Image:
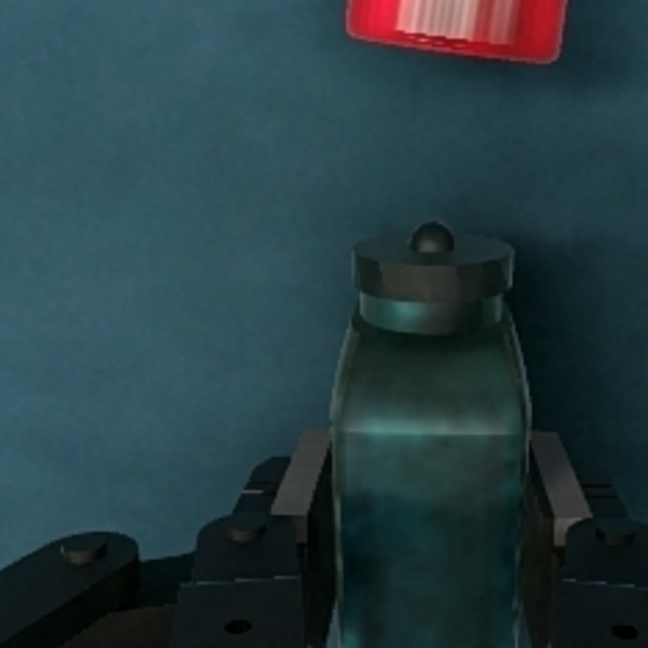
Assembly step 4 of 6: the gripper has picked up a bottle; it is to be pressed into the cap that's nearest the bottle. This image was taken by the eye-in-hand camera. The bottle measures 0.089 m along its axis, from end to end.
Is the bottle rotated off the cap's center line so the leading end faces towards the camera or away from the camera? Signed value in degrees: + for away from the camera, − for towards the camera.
1
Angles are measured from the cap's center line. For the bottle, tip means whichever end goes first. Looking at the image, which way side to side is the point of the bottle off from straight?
Left
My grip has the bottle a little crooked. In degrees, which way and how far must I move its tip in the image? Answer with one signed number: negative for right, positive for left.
-7°
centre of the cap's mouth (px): x=451, y=49
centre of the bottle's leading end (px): x=433, y=220
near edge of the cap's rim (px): x=451, y=52
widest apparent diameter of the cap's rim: 183 px
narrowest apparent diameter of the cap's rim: 5 px
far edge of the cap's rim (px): x=452, y=47
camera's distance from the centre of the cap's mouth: 13.5 cm
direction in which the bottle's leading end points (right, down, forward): [0.01, -0.93, -0.38]
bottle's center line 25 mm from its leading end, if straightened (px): x=412, y=382
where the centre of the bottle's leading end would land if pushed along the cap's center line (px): x=455, y=49
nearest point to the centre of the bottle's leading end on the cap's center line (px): x=429, y=221
